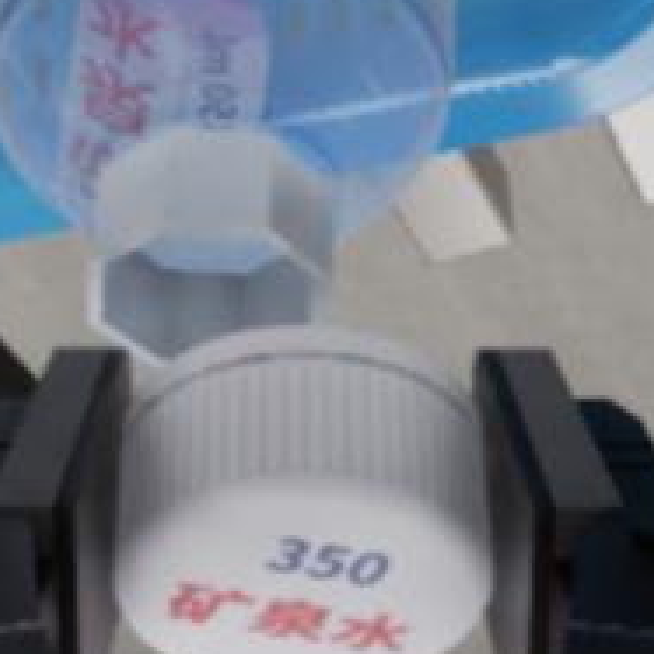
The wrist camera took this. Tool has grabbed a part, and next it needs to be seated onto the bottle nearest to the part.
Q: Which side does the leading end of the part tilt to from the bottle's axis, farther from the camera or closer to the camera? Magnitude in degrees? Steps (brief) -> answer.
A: If it were straight, the part would be seen about 57° from end-on
It's seen about 54° from end-on
Its back end leans 57 - 54 = 3° closer to the camera, so its leading end points farther from the camera
=> farther, 3°
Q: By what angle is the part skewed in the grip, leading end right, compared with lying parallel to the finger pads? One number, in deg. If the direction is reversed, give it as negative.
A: 0
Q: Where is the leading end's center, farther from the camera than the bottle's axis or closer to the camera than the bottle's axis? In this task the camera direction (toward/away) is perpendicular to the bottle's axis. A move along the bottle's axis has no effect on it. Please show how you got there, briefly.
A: Leading end at (302, 437), bottle at (209, 301)
Gap along the axis ≈ 24.2 mm
Pushed straight on, it lands at (300, 235)
Its miss has a component of 67.0 px closer to the camera
Scale that way ≈ 5.94 px/mm
Offset = 67.0 / 5.94 = 11.3 mm
=> closer
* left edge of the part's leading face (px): (122, 435)
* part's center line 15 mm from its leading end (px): (303, 581)
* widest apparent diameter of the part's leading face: 358 px
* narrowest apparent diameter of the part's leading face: 213 px
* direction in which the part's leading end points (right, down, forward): [-0.01, -0.70, 0.72]
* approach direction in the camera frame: [-0.01, -0.74, 0.67]
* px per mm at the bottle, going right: 9.3
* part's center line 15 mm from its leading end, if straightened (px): (303, 586)
